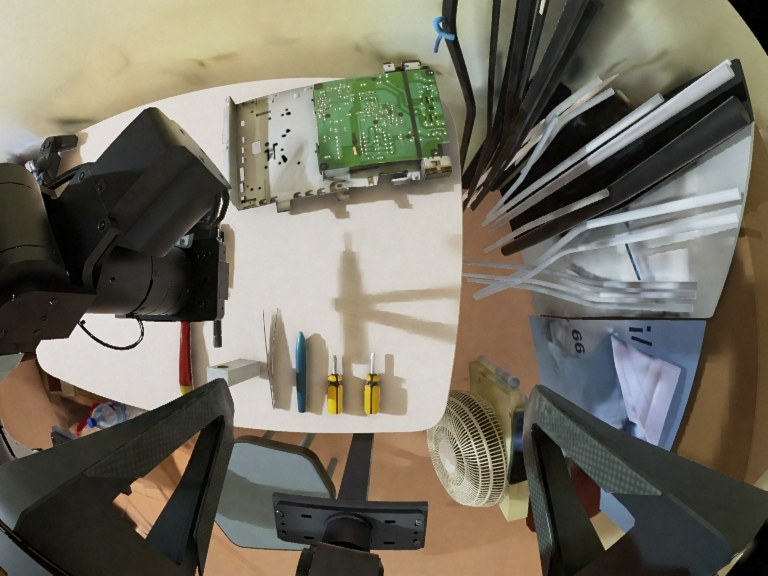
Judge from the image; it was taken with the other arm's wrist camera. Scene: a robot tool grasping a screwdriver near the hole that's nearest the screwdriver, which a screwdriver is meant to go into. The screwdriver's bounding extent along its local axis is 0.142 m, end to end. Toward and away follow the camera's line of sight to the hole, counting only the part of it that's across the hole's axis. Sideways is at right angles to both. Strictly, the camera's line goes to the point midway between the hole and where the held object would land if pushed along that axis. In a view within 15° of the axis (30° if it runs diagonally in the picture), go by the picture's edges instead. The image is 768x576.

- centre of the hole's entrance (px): [223, 366]
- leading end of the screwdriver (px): [217, 347]
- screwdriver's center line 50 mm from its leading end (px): [216, 301]
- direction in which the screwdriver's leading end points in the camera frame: [0.01, 1.00, -0.05]
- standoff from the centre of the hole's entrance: 23.0 mm
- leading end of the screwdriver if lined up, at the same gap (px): [222, 346]
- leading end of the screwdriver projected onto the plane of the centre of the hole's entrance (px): [218, 368]

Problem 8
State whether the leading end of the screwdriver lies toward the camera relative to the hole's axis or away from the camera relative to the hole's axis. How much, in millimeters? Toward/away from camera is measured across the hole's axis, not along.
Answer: Can't tell exactly from this view: somewhere between 22.0 mm toward and 0.0 mm. I'd look again from closer, or from another side.

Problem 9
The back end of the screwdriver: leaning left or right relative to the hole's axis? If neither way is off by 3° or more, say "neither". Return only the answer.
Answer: neither

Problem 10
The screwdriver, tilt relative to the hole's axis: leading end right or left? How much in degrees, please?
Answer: right, 2°

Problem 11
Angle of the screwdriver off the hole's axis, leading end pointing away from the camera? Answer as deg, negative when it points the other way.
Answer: -2

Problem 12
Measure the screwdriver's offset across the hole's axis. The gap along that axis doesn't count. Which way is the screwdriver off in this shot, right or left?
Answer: It's off to the left.

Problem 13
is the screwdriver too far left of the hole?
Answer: yes
